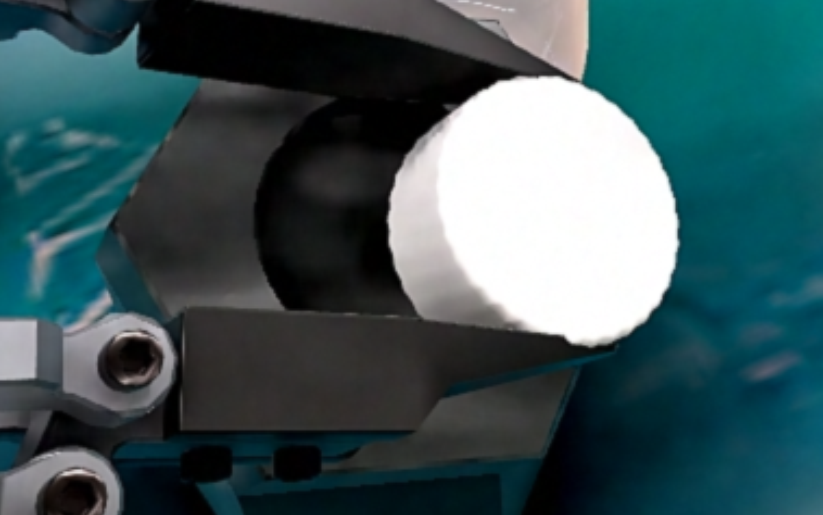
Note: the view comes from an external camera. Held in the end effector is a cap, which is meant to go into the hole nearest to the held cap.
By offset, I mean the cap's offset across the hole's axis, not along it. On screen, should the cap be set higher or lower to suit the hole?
higher
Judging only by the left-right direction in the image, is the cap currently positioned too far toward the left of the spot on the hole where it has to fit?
No
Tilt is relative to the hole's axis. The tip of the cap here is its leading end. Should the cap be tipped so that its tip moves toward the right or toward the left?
Its tip should move toward the right.
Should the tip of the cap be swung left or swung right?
It should be swung right.
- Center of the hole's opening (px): [395, 222]
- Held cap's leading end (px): [510, 236]
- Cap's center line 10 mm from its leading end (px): [547, 214]
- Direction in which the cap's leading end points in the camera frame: [-0.54, 0.41, 0.73]
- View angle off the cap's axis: 34 deg
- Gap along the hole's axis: 8.4 mm
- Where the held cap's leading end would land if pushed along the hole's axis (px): [488, 253]
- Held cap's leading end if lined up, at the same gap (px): [414, 205]
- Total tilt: 8 deg
